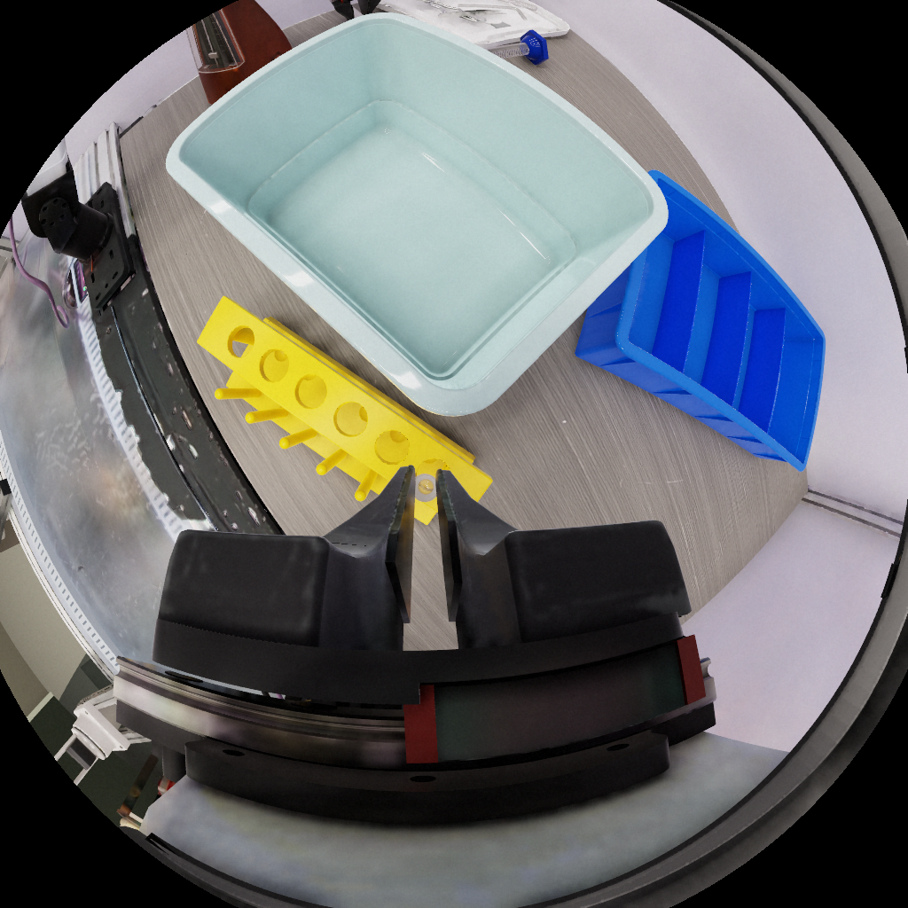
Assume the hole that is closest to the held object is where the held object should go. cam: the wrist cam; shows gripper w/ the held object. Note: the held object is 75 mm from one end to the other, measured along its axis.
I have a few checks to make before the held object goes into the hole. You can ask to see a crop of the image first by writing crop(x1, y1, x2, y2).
crop(380, 450, 490, 560)
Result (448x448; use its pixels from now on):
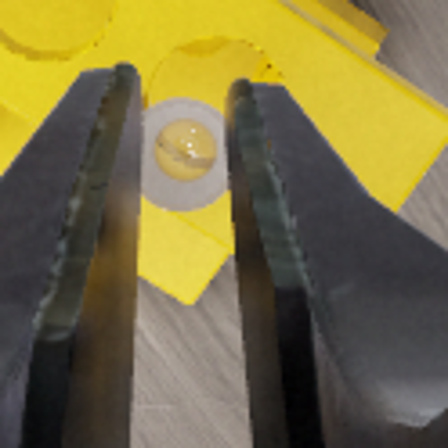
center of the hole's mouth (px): [216, 104]
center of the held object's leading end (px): [185, 149]
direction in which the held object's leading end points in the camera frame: [-0.07, 0.09, 0.99]
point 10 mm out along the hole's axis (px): [219, 119]
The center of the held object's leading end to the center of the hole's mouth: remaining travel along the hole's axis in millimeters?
Unclear from nearly end-on: roughly 0 to 10 mm. A side view would settle it.
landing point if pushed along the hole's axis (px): [185, 146]
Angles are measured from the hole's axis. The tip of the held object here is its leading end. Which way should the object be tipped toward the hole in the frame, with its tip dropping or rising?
rising
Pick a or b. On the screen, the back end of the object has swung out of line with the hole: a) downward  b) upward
b
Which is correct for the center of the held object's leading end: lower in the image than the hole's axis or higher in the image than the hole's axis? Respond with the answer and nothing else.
lower
